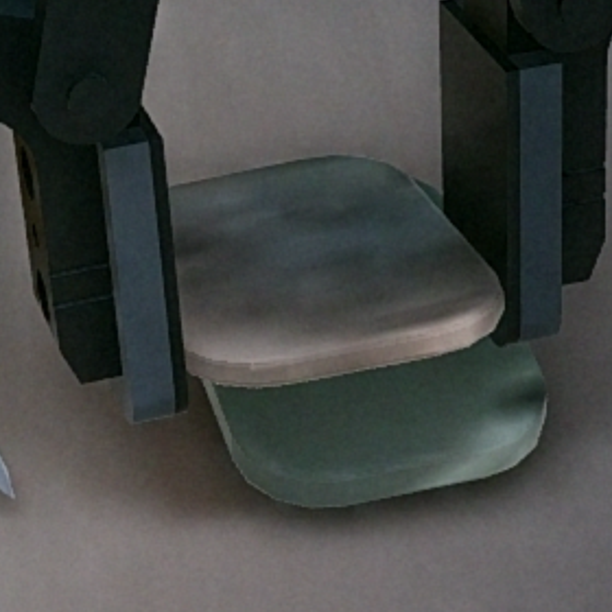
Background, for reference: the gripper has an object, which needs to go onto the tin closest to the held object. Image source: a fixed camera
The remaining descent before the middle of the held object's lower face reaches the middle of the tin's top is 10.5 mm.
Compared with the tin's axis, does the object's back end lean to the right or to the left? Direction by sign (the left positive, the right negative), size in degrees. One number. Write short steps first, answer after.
Leading end at (299,277)
10 mm back along its center line: (293,203)
If it were straight, that would be at (300,216)
The difference has a component of 7.2 px to the left
At about 8.39 px/mm, that's 7.2 / 8.39 = 0.9 mm
Its back end leans asin(0.9 / 10) = 5° that way, so its leading end points to the right
=> 5
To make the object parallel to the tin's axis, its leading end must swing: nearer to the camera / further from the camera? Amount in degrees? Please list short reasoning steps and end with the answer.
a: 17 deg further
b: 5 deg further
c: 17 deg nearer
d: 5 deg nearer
If it were straight, the object would be seen about 47° from end-on
It's seen about 64° from end-on
Its back end leans 64 - 47 = 17° further from the camera, so its leading end points nearer to the camera
=> a
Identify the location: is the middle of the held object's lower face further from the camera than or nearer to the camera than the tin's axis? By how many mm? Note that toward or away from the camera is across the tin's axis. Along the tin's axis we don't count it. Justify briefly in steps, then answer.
Leading end at (299,277), tin at (348,313)
Gap along the axis ≈ 10.5 mm
Pushed straight on, it lands at (299,339)
Its miss has a component of 27.0 px nearer to the camera
Scale that way ≈ 5.57 px/mm
Offset = 27.0 / 5.57 = 4.8 mm
=> Nearer, 4.8 mm
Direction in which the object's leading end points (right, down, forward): [0.11, 0.89, 0.43]
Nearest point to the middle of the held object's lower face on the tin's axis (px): (349,251)
